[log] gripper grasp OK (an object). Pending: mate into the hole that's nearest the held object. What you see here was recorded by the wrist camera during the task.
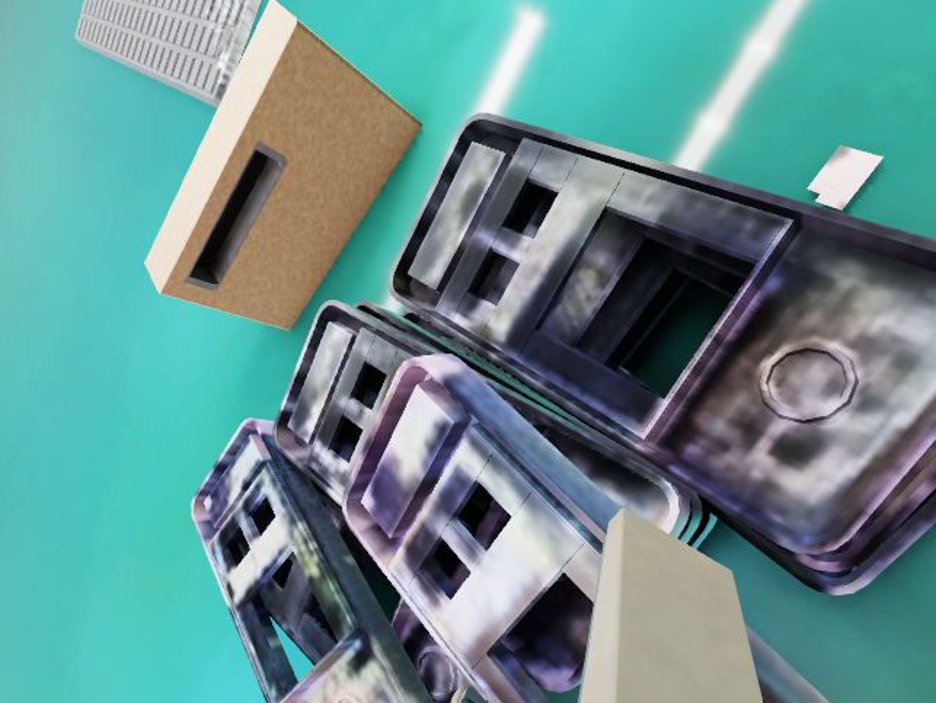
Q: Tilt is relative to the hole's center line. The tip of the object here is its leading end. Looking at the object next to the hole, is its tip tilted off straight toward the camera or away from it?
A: Its tip is tilted off toward the camera.

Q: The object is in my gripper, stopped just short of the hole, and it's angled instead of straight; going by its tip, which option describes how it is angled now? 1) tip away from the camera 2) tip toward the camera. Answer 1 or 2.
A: 2

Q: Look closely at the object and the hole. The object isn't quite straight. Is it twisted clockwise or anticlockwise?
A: anticlockwise

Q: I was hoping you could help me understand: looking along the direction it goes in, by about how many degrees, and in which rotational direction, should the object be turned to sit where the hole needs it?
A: 16° clockwise

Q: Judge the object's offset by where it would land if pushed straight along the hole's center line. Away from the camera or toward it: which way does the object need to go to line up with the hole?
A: away

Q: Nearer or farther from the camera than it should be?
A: nearer

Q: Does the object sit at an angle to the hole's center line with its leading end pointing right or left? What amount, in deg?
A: left, 7 degrees

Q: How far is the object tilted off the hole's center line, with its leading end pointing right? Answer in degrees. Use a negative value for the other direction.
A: -7

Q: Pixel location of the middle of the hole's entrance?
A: (235, 222)

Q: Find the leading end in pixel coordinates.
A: (385, 432)

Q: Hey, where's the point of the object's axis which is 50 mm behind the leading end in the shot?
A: (522, 584)

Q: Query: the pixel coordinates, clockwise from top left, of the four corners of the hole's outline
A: (255, 149), (284, 165), (217, 285), (189, 276)

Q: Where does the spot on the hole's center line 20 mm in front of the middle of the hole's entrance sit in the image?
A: (253, 250)

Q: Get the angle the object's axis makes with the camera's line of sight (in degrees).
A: 62 degrees

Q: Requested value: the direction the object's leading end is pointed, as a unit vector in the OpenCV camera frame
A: [-0.61, -0.66, 0.44]

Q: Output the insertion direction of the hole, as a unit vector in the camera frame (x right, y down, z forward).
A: [-0.50, -0.71, 0.49]

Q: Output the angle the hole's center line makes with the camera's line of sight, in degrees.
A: 35 degrees

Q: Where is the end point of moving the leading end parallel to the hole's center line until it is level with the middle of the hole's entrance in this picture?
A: (214, 180)

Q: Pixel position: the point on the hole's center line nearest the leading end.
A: (397, 465)

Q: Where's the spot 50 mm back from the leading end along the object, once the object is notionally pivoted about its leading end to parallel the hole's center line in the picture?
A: (500, 599)
